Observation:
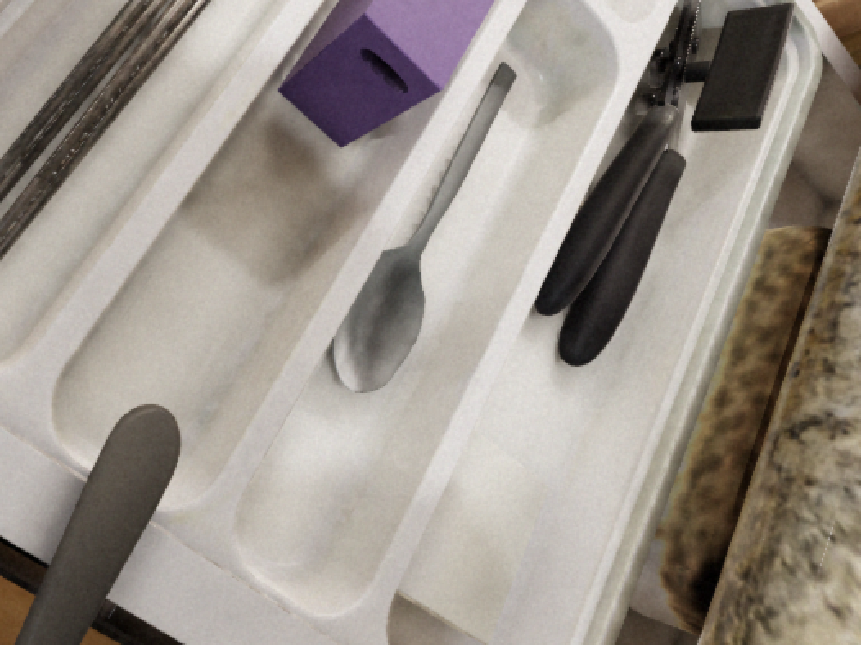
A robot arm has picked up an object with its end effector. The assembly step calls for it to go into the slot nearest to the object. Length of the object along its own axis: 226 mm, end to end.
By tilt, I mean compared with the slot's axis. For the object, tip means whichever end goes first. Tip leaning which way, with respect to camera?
Away from the camera.

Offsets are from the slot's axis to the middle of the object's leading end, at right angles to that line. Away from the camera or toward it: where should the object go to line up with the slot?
Away from it

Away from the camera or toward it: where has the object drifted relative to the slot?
Toward it

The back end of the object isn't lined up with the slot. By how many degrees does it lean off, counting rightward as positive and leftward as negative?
+5°

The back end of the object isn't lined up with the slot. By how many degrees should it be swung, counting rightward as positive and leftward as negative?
-5°
